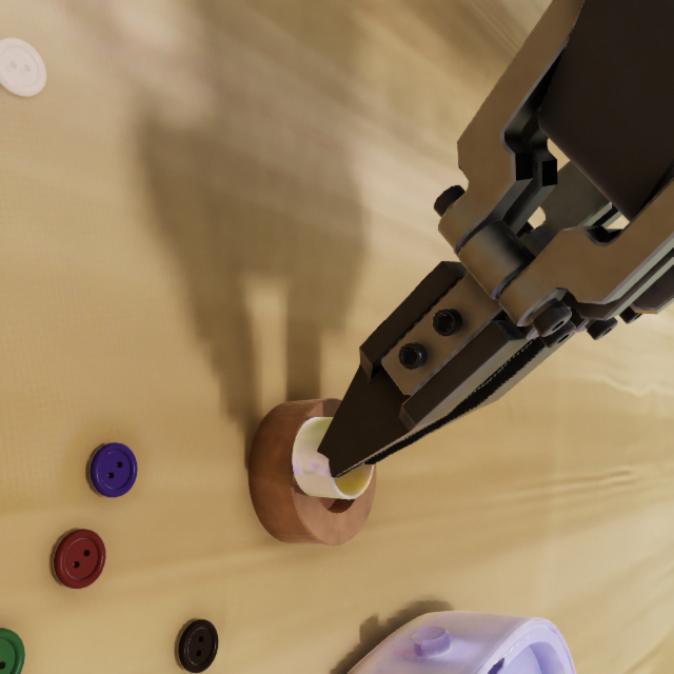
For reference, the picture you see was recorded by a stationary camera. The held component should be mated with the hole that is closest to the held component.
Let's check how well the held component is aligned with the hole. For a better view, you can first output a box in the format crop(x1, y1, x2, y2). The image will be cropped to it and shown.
crop(180, 330, 410, 560)
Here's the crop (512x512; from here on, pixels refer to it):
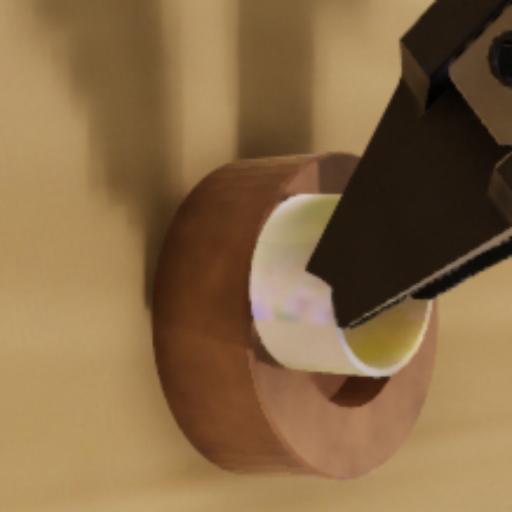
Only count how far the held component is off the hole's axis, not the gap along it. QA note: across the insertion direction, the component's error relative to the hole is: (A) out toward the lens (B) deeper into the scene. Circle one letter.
A
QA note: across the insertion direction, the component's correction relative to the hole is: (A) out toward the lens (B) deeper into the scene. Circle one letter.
B
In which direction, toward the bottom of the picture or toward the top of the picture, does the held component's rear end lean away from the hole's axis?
Down
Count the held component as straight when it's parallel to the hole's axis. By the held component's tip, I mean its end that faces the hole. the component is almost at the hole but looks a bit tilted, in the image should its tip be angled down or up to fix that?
its tip should be angled down.
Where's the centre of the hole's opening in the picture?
(351, 312)
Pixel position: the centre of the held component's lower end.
(305, 281)
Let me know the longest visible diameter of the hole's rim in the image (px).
188
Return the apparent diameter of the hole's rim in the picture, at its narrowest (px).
108
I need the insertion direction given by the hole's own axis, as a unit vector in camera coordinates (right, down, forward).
[-0.81, 0.12, 0.57]
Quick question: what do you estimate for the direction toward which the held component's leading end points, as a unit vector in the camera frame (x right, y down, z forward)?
[-0.81, 0.05, 0.58]
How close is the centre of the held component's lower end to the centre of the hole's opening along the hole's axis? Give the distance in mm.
3.4 mm
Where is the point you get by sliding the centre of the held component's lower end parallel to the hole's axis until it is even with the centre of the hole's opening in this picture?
(281, 282)
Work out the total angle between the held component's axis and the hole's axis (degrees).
3.8
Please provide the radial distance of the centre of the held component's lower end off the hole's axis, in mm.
14.0
